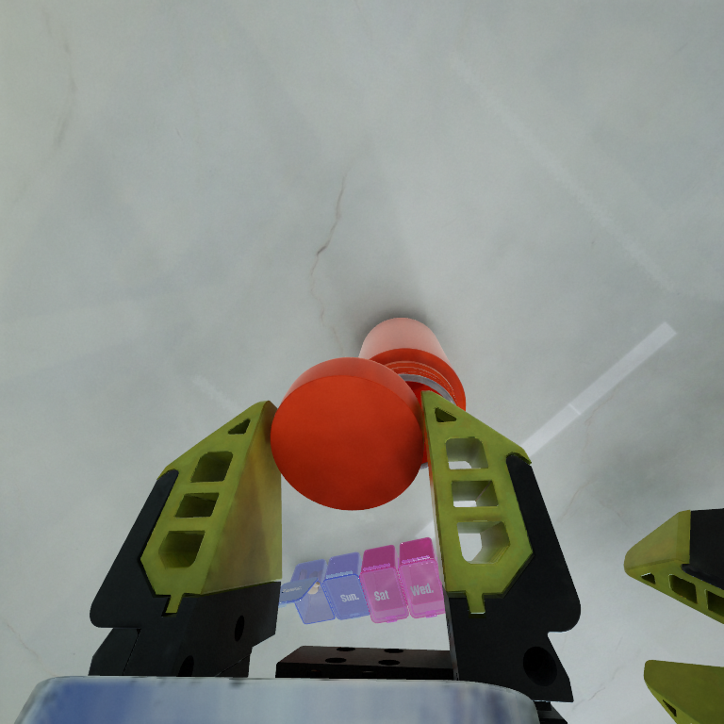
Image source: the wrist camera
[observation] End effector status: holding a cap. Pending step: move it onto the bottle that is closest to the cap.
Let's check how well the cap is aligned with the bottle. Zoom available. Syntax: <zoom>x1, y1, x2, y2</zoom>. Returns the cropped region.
<zoom>220, 230, 570, 580</zoom>
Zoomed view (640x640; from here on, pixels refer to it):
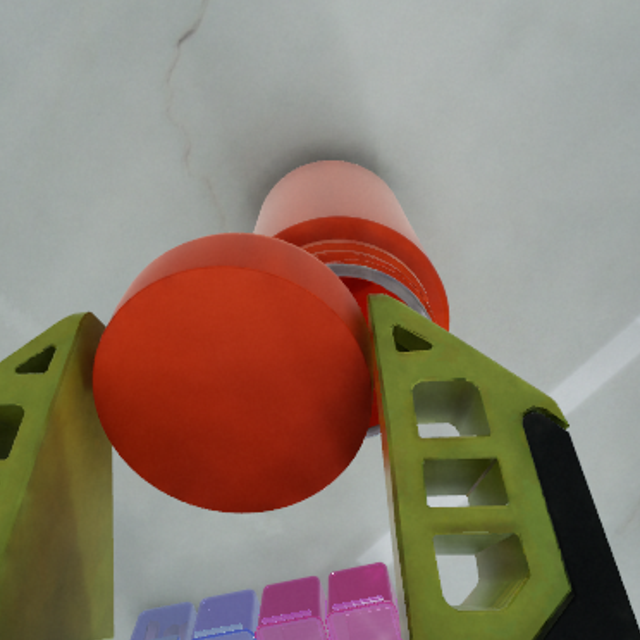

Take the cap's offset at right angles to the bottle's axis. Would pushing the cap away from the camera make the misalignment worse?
No

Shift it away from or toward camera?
Away

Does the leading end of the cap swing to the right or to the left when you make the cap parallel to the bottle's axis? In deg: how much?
0.9° left

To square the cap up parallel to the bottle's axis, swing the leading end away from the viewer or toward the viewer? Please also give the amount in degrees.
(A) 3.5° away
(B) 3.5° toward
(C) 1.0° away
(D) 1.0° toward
A

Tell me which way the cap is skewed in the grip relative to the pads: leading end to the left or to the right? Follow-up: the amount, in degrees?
0.3° right

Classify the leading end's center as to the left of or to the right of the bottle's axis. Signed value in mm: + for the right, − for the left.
-21

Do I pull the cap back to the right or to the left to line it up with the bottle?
right
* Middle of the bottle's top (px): (340, 357)
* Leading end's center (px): (242, 349)
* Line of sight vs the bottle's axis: 25.2°
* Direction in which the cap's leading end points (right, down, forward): [0.10, -0.33, 0.94]
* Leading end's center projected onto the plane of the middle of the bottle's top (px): (246, 333)
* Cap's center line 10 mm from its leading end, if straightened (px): (236, 371)
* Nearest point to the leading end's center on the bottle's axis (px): (341, 374)
